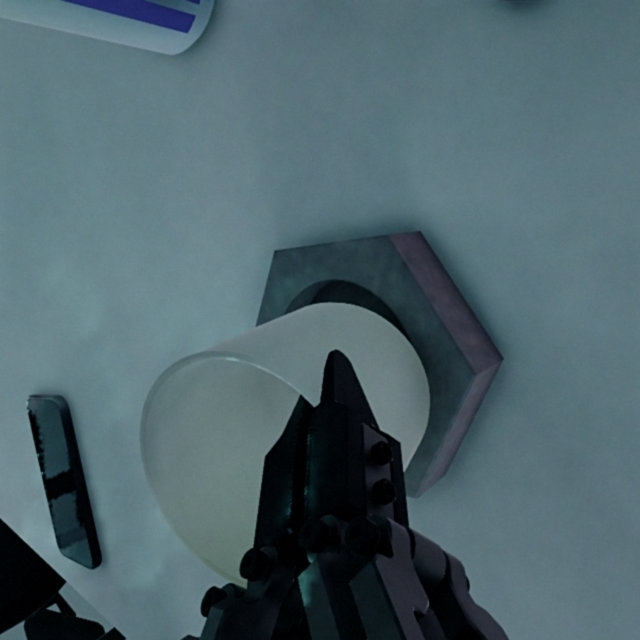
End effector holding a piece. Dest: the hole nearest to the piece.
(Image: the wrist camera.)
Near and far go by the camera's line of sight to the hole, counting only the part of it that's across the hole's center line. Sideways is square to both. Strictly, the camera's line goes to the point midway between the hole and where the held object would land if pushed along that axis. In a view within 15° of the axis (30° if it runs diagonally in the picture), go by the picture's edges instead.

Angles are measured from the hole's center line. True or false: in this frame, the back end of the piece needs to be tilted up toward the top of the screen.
True

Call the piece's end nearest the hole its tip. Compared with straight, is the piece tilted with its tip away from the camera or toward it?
It's tilted with its tip away from the camera.

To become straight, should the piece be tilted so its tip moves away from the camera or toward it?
It should be tilted so its tip moves toward the camera.

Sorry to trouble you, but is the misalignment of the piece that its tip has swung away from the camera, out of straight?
Yes

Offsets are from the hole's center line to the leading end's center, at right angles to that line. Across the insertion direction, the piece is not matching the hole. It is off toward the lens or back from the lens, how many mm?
Toward the lens, 5.8 mm.

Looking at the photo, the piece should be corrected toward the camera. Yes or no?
No

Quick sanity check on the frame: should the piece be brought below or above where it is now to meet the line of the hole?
Above

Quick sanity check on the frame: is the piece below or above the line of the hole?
Below
